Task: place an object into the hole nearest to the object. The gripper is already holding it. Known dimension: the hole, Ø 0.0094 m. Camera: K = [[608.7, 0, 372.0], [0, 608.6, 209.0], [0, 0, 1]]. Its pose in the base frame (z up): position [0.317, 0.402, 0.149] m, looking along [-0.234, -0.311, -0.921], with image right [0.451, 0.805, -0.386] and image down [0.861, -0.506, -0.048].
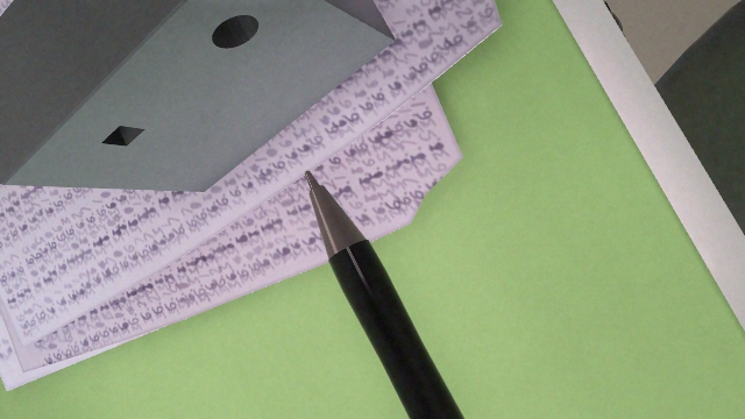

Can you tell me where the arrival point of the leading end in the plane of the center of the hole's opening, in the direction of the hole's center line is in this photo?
(233, 25)

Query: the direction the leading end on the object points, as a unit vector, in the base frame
[-1.00, 0.00, 0.05]

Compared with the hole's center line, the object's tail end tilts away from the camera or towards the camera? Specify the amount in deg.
away, 2°

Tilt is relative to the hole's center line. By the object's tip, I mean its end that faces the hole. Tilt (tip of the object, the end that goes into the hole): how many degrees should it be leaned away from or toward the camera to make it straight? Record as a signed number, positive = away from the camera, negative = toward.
2°

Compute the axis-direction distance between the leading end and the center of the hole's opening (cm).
3.20 cm

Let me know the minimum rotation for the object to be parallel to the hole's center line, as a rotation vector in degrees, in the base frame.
[0, -3, 0]

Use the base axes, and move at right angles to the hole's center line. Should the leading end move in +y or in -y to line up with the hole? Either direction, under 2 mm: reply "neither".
neither

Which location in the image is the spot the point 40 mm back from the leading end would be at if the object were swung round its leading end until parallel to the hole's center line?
(412, 382)

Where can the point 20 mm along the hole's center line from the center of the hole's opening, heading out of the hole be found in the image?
(279, 118)

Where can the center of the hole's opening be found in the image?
(235, 32)

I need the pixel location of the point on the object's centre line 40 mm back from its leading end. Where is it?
(416, 379)

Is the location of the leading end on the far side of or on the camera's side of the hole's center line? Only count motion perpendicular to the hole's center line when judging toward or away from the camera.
camera's side

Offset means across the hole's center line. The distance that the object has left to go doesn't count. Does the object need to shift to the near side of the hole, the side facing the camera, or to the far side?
far

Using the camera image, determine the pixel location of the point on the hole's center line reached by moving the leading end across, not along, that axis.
(307, 174)

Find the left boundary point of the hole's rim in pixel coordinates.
(213, 42)

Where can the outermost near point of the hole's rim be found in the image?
(228, 18)

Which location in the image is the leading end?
(306, 170)

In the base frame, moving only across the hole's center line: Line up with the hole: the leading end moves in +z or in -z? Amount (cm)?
-z, 0.19 cm
